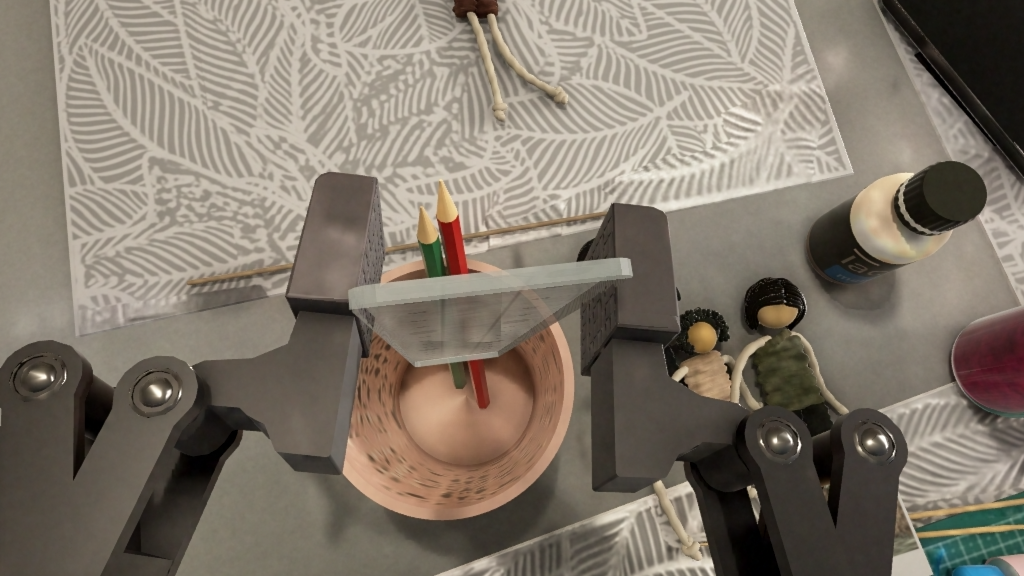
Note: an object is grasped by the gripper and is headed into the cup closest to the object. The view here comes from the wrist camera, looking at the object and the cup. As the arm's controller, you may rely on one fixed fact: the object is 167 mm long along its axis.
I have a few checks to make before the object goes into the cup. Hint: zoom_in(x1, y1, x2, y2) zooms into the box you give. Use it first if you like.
zoom_in(160, 86, 650, 576)
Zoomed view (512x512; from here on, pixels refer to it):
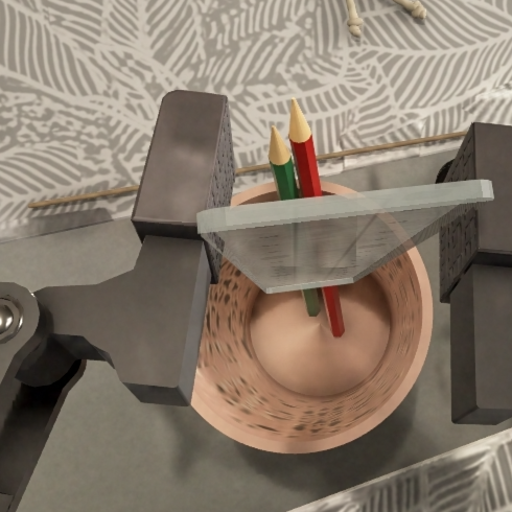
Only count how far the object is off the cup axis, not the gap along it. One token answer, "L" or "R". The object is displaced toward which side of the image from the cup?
R
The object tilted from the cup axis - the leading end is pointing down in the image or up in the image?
up
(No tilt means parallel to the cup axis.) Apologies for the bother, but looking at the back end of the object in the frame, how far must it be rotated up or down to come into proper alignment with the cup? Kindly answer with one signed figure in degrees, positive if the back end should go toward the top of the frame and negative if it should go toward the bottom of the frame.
+2.6°
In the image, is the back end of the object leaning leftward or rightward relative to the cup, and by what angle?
Rightward, 6.1°
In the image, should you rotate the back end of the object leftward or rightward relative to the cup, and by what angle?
Leftward, 6.1°
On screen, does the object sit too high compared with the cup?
Yes
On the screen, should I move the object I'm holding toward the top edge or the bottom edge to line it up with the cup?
bottom
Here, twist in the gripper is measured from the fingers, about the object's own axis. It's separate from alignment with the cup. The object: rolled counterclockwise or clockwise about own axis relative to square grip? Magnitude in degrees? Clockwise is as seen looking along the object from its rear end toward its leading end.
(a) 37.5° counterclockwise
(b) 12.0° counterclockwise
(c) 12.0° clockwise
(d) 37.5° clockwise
b
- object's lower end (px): (310, 285)
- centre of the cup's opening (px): (297, 310)
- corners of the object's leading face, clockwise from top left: (267, 288), (351, 278), (351, 283), (268, 293)
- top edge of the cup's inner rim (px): (299, 188)
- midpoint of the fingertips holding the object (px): (343, 165)
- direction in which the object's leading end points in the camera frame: [-0.11, 0.16, 0.98]
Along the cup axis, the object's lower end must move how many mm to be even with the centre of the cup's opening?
Can't tell exactly from nearly end-on: about 0 to 14 mm. A side view would help.
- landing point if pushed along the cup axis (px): (310, 286)
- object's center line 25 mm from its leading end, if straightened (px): (303, 278)
